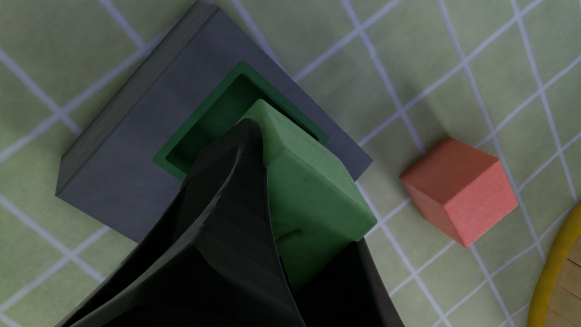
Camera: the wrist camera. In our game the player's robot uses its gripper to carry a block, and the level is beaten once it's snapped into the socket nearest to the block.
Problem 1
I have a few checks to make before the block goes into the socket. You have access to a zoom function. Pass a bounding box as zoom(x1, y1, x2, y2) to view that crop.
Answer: zoom(110, 0, 400, 290)
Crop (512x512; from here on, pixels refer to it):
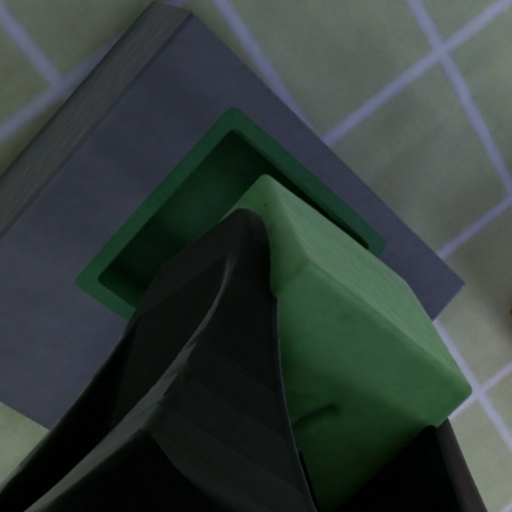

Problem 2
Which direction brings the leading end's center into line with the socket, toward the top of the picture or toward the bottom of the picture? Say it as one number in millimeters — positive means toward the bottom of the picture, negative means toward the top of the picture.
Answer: 0.3

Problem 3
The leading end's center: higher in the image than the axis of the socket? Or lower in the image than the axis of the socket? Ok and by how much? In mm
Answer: Higher, 0.3 mm

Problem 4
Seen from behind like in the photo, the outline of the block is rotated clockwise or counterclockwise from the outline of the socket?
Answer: counterclockwise

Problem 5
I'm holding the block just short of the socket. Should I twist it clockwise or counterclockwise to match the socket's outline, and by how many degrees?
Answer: Clockwise, 3 degrees.

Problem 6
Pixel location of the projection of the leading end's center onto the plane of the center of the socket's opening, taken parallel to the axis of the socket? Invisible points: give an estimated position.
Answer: [239, 260]

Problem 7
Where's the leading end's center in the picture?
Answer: [275, 300]

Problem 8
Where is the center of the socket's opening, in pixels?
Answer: [241, 262]

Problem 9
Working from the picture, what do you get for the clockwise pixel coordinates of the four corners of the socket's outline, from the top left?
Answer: [235, 118], [371, 246], [246, 387], [95, 280]

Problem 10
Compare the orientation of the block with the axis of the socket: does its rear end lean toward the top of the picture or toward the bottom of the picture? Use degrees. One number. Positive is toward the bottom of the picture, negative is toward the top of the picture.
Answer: 4

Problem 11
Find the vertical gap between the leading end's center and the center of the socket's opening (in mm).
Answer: 21.8 mm

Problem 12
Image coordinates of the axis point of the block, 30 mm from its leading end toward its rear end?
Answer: [312, 393]
